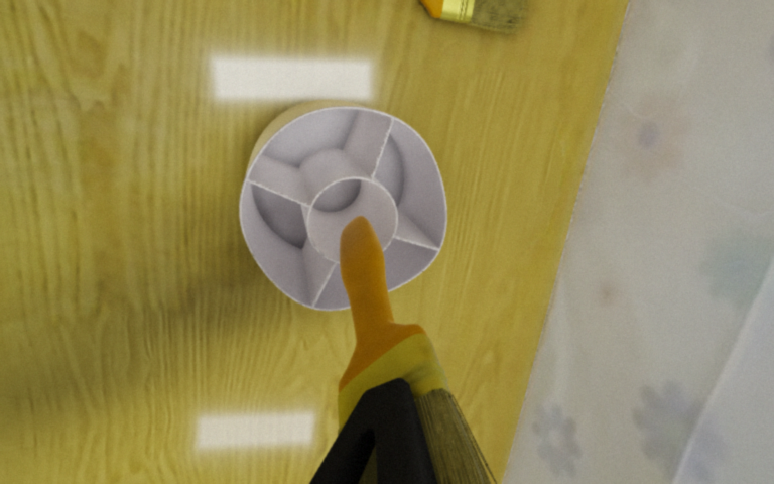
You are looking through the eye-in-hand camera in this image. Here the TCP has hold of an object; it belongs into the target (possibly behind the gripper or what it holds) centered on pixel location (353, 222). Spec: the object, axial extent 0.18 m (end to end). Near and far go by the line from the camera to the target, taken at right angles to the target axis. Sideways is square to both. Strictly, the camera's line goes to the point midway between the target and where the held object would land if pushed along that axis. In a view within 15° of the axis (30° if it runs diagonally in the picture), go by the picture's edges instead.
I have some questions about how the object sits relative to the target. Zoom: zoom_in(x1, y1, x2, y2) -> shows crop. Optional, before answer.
zoom_in(290, 140, 460, 310)
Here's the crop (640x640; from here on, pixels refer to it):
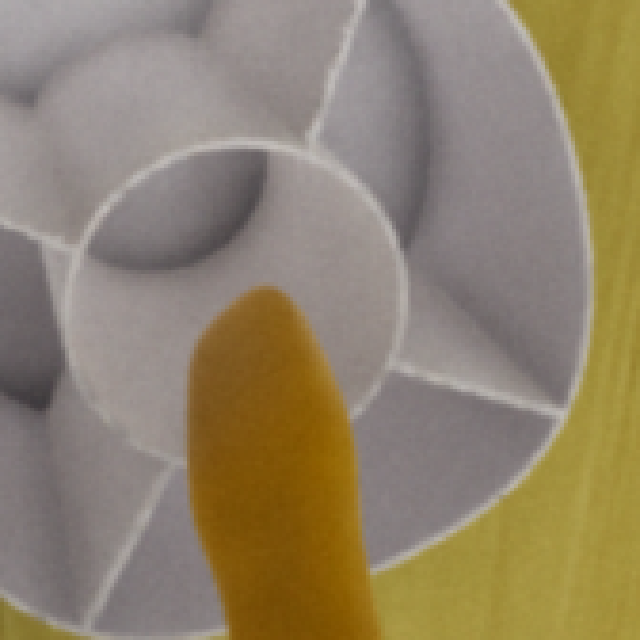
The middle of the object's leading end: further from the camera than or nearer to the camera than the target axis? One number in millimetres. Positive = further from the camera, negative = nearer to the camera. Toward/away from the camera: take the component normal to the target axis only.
-0.3
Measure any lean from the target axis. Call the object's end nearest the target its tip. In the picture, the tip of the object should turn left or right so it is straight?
left
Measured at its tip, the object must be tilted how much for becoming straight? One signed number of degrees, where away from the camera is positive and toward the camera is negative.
+3.3°
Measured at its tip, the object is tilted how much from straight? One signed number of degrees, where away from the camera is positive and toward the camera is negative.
-3.3°
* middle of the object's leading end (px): (240, 315)
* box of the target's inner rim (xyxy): [71, 147, 398, 464]
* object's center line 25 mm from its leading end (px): (255, 391)
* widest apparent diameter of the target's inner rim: 332 px
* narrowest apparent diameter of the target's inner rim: 312 px
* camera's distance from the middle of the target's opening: 24.5 cm
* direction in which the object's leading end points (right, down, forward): [-0.15, -0.44, 0.89]
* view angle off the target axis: 19.7°
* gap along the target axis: 2.8 mm
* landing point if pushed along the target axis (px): (237, 309)
